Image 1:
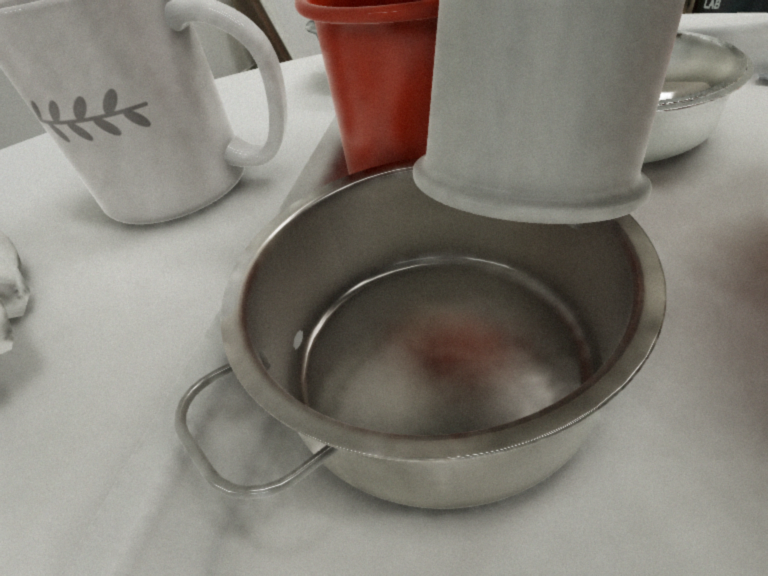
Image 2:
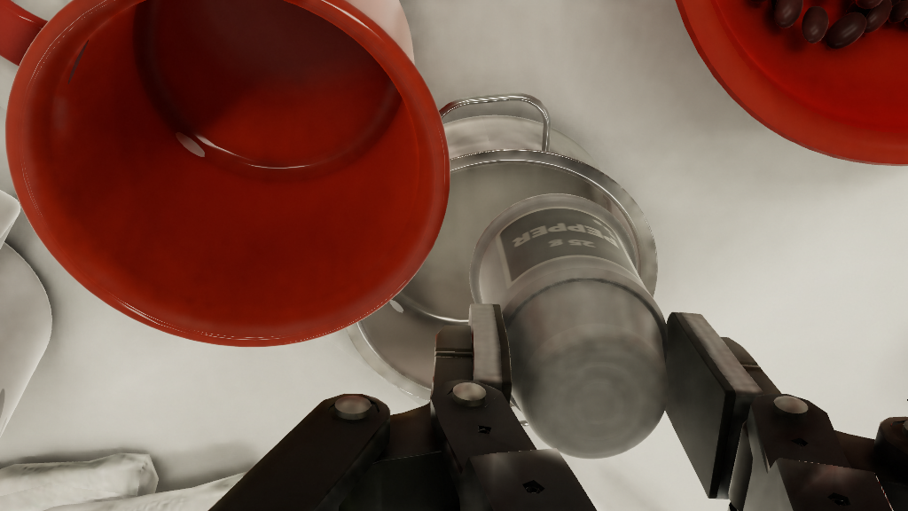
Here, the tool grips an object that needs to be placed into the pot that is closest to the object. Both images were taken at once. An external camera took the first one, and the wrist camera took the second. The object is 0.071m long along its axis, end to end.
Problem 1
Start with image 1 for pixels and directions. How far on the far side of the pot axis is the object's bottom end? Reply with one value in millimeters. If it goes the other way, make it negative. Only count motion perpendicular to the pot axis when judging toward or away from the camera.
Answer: 4.6
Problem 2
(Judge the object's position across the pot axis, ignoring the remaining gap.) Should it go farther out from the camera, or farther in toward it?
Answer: Farther in toward the camera, 4.6 mm.
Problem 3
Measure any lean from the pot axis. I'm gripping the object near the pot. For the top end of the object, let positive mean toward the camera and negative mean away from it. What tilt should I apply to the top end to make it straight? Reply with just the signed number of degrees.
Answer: 13
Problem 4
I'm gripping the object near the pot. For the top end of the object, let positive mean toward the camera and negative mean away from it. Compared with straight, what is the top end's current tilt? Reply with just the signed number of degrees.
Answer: -13
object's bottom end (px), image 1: (523, 182)
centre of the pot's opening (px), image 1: (426, 256)
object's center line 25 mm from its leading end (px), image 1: (546, 46)
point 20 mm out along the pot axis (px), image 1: (418, 182)
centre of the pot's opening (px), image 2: (500, 294)
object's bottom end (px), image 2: (552, 272)
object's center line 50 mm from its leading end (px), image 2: (580, 354)
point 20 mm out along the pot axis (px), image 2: (509, 335)
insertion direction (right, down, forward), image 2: [-0.09, -0.56, 0.83]
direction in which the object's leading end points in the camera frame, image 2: [-0.01, -0.34, 0.94]
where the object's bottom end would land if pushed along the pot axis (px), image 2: (542, 242)
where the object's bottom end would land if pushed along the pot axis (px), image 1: (519, 241)
